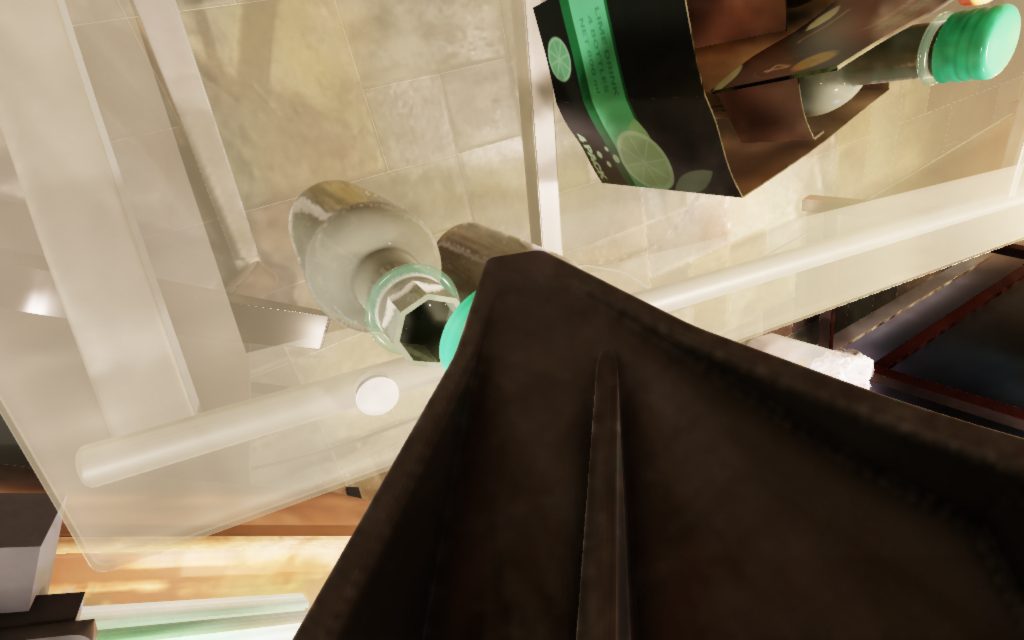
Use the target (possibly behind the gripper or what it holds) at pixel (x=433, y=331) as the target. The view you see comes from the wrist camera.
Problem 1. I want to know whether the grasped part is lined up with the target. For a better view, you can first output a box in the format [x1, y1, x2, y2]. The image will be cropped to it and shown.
[340, 150, 600, 410]
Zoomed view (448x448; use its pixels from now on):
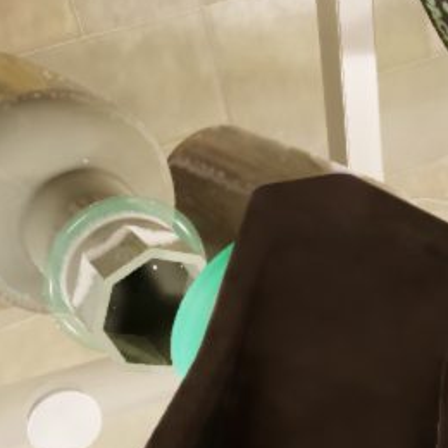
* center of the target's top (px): [161, 313]
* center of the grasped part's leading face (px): [260, 315]
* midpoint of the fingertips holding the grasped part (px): [334, 258]
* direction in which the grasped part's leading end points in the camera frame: [-0.58, -0.48, 0.66]
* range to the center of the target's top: 12.4 cm
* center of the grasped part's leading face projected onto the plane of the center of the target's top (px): [202, 266]

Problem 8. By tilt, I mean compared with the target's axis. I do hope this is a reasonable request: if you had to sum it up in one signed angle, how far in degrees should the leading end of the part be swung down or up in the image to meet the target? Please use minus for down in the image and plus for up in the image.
-12°

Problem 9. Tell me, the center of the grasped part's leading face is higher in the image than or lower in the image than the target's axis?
higher

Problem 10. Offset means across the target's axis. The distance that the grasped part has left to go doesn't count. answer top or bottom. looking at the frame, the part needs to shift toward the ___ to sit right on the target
bottom

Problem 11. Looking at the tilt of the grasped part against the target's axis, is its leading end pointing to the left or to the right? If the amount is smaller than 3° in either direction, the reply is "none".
left

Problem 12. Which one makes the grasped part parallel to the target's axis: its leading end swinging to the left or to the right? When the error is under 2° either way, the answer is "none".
right
